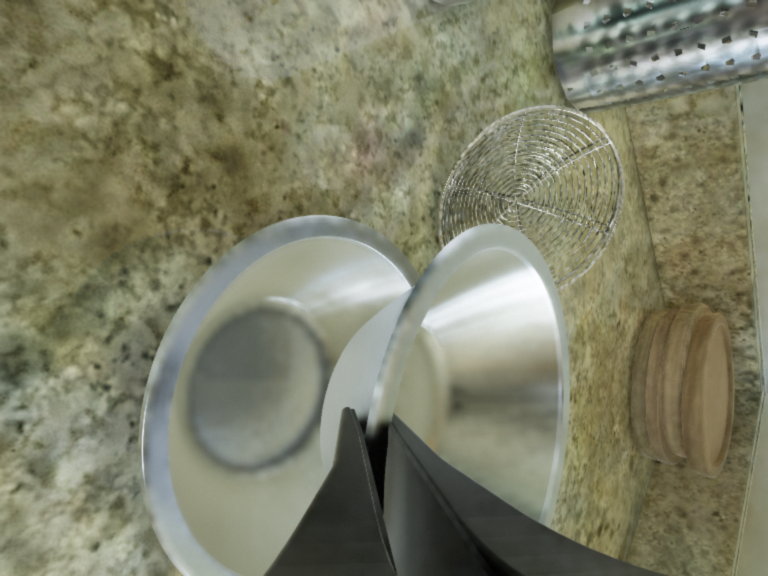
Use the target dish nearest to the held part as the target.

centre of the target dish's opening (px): [333, 405]
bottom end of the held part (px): [385, 410]
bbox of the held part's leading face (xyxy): [317, 316, 436, 510]
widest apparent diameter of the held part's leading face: 198 px
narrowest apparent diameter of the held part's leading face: 114 px
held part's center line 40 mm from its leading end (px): [477, 431]
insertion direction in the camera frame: [-0.74, -0.03, 0.67]
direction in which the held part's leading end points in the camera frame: [-0.79, -0.03, 0.61]
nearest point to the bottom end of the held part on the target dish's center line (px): [349, 409]
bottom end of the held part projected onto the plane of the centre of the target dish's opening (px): [369, 406]
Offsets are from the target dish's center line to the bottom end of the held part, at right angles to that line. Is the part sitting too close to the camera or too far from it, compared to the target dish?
Too far
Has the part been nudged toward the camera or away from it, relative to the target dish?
Away from it
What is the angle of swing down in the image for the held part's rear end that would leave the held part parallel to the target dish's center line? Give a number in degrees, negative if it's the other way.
2
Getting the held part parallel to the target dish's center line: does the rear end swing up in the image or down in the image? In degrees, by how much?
down, 2 degrees
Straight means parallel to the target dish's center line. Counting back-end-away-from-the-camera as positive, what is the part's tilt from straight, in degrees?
4 degrees
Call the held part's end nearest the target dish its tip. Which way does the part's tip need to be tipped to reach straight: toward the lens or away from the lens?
Away from the lens, by 4°.
